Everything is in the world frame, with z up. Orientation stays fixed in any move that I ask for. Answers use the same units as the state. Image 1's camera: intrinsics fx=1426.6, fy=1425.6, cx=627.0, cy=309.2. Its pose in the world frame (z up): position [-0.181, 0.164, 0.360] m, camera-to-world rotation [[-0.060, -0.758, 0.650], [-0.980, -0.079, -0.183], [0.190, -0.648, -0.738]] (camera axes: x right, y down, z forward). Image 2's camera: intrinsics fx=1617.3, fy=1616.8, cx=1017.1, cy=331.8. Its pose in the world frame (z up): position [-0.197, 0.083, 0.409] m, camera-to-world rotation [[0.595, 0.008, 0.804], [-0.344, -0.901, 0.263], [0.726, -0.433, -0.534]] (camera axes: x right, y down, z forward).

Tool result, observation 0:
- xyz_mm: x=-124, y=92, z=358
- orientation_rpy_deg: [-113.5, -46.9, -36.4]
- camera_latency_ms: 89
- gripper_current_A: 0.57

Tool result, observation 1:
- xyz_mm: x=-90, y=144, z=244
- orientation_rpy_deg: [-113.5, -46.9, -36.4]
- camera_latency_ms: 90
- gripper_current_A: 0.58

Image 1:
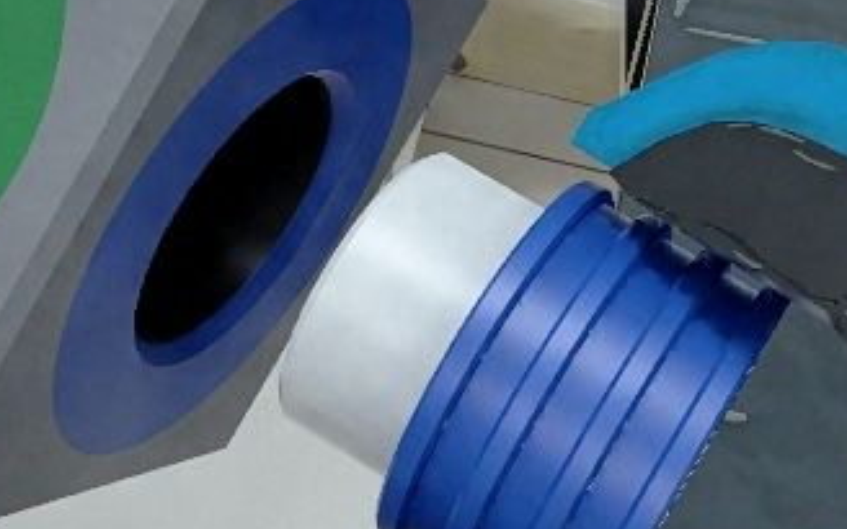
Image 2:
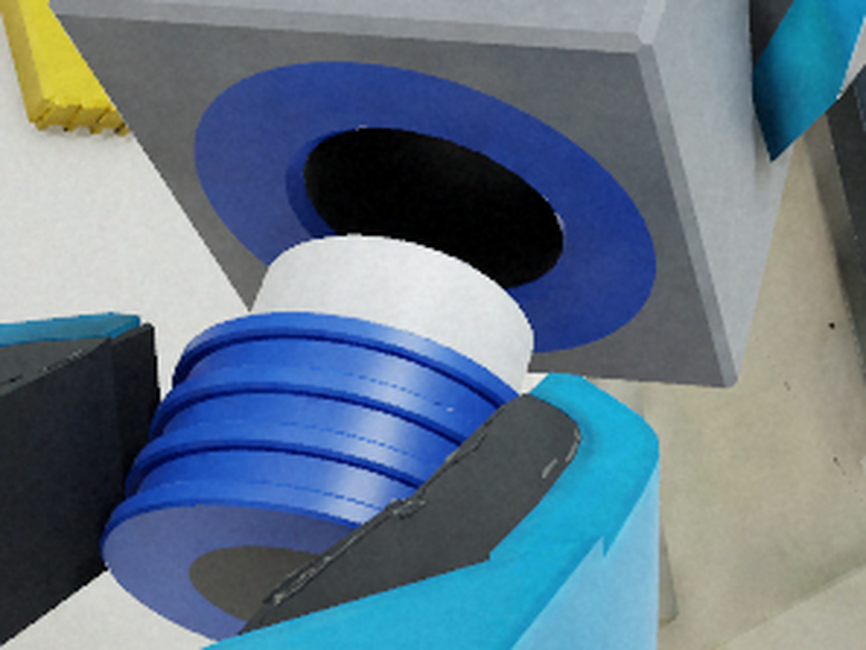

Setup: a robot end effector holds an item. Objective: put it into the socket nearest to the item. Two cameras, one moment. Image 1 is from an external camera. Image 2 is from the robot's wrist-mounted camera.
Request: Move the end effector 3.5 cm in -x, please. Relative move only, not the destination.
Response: x=-35, y=0, z=0
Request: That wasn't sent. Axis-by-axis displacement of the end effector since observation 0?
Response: x=34, y=52, z=-114
